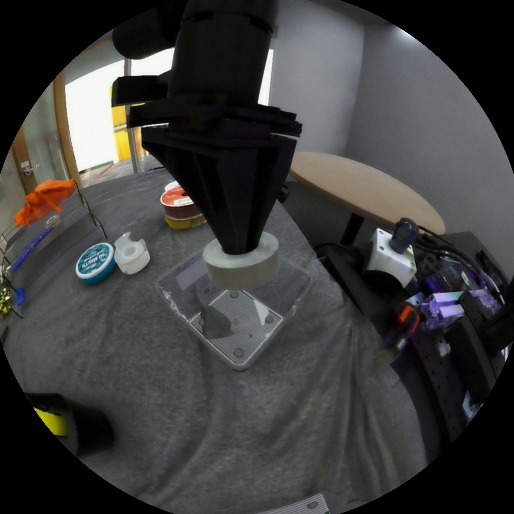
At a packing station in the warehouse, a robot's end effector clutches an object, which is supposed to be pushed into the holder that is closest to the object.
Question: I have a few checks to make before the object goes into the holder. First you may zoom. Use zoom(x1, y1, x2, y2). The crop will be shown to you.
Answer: zoom(80, 150, 340, 410)
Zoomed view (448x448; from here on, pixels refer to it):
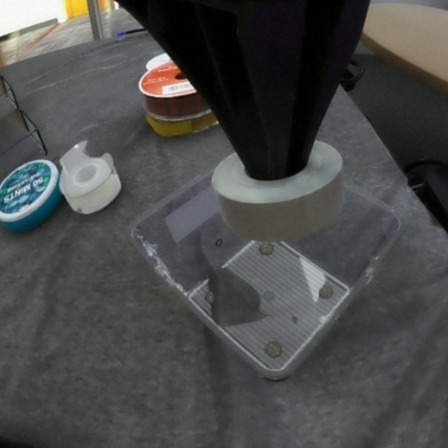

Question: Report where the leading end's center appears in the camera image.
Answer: (282, 201)

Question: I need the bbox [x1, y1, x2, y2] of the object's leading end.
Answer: [223, 171, 344, 242]

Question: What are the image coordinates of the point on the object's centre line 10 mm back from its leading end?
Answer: (279, 182)

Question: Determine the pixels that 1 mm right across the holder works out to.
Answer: 2.2

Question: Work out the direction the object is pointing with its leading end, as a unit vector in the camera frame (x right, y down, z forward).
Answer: [0.11, 0.85, 0.52]

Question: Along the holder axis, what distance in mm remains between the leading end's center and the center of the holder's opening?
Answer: 11 mm

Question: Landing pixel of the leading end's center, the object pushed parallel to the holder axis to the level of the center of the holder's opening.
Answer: (282, 217)

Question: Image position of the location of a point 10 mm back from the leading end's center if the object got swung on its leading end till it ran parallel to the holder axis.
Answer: (283, 185)

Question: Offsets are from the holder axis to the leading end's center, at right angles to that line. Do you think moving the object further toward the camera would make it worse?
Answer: No

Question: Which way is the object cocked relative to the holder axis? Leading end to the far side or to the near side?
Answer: near side

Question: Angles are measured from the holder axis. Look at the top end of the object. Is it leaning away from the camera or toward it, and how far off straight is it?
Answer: Away from the camera, 14 degrees

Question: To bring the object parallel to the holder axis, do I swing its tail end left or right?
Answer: right
